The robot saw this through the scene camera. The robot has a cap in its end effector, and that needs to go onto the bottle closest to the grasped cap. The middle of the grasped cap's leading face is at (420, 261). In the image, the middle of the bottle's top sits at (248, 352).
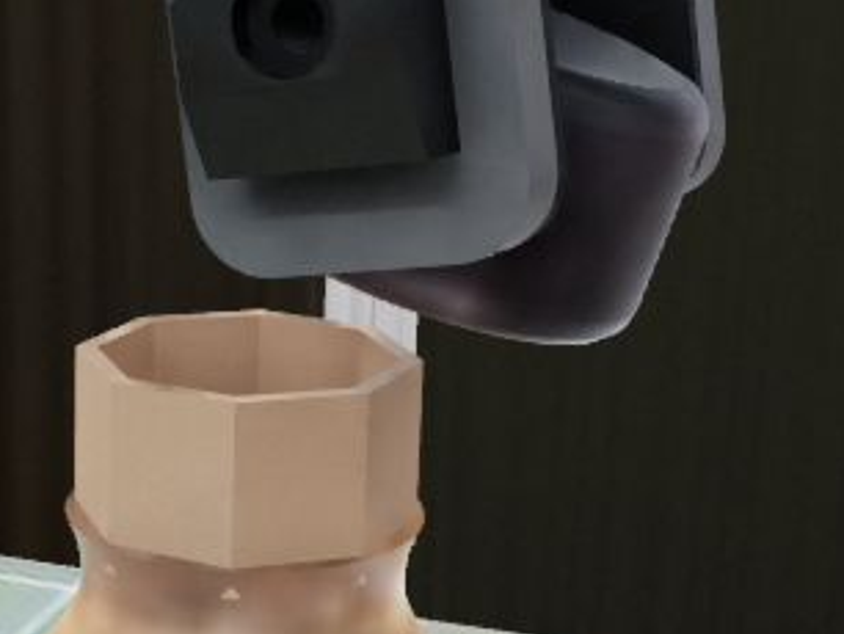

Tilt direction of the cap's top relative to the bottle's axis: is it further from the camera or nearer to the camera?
nearer
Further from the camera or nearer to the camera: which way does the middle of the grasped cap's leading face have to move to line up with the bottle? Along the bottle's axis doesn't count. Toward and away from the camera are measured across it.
further
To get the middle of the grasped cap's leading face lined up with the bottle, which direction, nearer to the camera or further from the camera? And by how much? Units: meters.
0.0050 m further
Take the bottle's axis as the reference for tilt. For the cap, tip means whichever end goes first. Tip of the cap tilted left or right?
Left
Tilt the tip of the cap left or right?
Right
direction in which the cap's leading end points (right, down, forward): [-0.32, 0.91, 0.28]
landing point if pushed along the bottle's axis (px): (414, 379)
